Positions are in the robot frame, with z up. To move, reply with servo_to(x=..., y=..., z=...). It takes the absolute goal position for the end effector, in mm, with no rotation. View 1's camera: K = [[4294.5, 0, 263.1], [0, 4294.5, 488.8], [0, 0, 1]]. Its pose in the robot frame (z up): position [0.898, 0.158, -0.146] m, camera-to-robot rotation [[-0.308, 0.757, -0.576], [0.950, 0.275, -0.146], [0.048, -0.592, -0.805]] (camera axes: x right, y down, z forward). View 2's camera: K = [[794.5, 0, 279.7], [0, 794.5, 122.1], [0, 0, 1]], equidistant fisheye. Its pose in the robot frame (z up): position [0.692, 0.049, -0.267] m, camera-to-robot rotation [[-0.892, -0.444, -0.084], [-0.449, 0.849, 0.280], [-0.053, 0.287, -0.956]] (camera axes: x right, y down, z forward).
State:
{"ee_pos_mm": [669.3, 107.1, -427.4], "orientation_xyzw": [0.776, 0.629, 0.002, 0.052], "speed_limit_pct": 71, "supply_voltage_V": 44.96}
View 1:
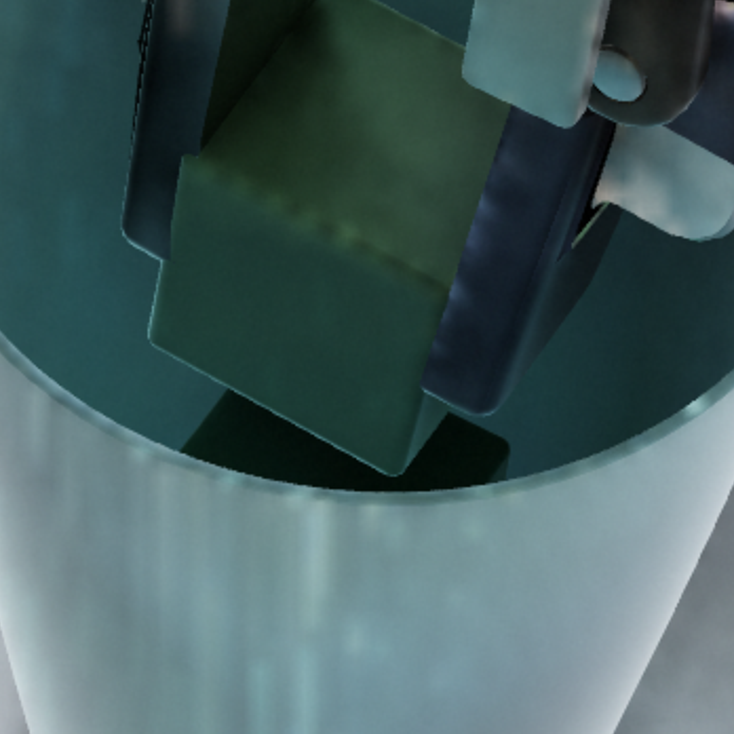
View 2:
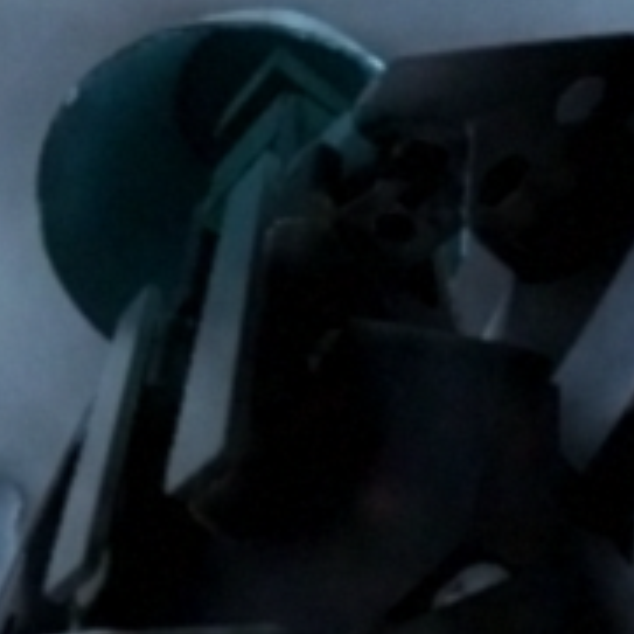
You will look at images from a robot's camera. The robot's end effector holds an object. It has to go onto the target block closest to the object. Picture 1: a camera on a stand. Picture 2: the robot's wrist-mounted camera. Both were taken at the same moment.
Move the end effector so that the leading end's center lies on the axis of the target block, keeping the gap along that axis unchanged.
servo_to(x=672.6, y=107.8, z=-427.4)
